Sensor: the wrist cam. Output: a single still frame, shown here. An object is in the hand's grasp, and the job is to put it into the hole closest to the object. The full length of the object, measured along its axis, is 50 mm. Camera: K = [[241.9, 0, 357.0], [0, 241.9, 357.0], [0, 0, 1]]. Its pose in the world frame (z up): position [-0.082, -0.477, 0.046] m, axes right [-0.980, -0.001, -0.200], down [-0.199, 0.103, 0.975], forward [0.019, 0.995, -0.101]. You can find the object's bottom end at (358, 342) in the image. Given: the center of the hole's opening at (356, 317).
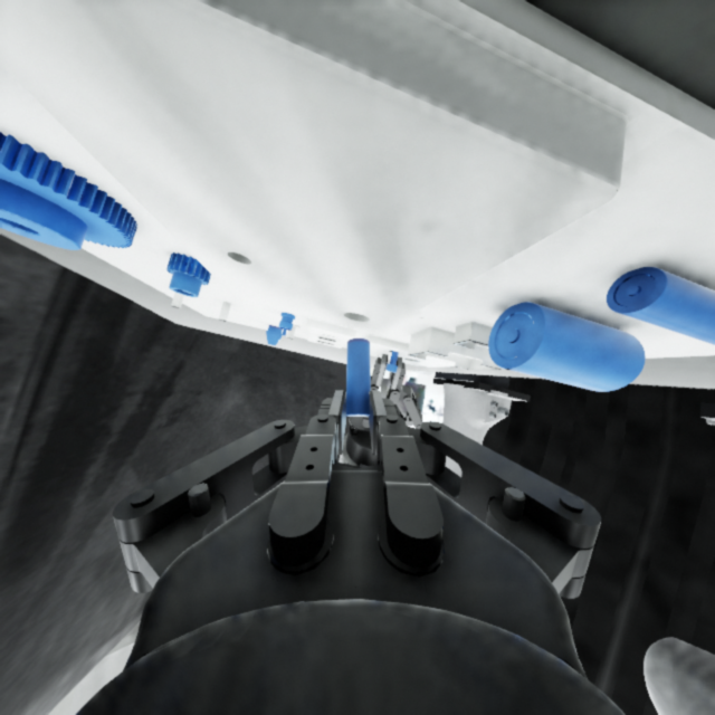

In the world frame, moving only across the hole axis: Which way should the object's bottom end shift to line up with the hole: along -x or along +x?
+x

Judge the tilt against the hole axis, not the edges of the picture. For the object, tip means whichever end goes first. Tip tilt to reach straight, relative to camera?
12.1° toward the camera.

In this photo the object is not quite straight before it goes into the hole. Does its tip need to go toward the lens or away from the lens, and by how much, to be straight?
Toward the lens, 12.1°

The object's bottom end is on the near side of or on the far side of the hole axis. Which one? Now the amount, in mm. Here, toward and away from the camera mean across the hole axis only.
Hard to tell from this view: somewhere between 11.0 mm to the far side and 22.0 mm to the far side. A closer look or another angle would help.

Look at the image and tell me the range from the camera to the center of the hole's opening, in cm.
15.5 cm

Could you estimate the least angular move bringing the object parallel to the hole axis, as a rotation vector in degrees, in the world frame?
[-11, 11, 0]

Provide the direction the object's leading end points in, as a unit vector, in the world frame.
[0.19, 0.20, -0.96]

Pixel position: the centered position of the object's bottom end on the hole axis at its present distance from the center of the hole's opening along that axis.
(352, 336)

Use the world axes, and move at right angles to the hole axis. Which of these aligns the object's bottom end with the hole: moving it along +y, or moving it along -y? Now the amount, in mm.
Hard to tell from this view: somewhere between 27.0 mm -y and 16.0 mm -y. A closer look or another angle would help.

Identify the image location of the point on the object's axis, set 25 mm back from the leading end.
(358, 377)

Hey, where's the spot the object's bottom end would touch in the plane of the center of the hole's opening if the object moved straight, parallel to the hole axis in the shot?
(361, 325)

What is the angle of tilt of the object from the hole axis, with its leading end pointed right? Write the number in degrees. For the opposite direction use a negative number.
-10.6

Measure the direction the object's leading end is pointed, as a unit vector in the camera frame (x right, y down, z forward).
[0.00, -0.95, 0.30]

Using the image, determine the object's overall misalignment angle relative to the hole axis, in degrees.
16.0
